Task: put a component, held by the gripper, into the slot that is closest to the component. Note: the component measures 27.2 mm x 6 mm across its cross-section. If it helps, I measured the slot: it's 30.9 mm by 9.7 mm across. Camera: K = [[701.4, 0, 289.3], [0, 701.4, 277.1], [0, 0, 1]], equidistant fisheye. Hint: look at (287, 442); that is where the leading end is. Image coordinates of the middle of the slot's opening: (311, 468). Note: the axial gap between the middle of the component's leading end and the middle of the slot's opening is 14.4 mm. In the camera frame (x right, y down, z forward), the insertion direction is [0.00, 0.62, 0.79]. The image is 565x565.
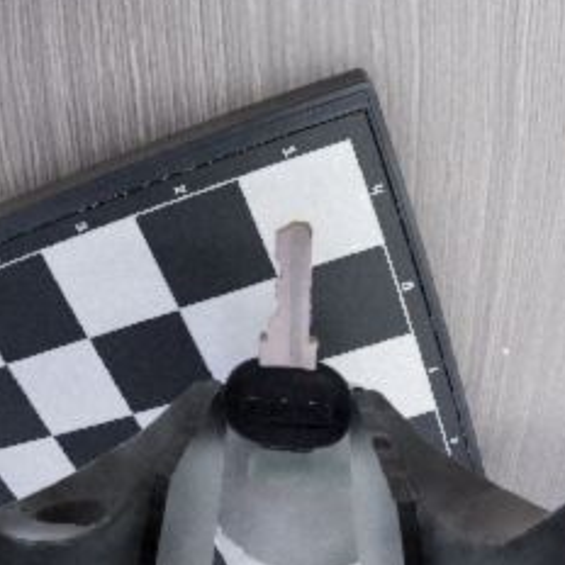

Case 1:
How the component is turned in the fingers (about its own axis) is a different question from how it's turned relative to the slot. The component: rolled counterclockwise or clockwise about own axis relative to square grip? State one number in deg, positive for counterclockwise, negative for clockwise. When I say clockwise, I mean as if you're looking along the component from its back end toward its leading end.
-5
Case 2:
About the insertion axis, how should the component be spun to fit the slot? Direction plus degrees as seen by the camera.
CCW 5°
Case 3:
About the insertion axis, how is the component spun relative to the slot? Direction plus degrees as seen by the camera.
CW 5°
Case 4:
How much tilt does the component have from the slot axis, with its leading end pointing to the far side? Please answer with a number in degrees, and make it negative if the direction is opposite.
-7
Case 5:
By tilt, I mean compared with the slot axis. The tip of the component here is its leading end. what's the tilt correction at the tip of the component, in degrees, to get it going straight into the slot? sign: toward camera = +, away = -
-7°
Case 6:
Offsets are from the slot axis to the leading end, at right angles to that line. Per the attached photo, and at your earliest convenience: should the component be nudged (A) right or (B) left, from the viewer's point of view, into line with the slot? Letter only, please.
A
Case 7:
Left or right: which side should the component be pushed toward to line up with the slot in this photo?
right
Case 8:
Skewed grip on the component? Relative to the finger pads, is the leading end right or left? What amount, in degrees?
1° left
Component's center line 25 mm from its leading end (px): (287, 374)
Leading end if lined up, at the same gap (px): (312, 443)
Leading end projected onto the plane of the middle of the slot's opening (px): (287, 466)
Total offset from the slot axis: 6 mm
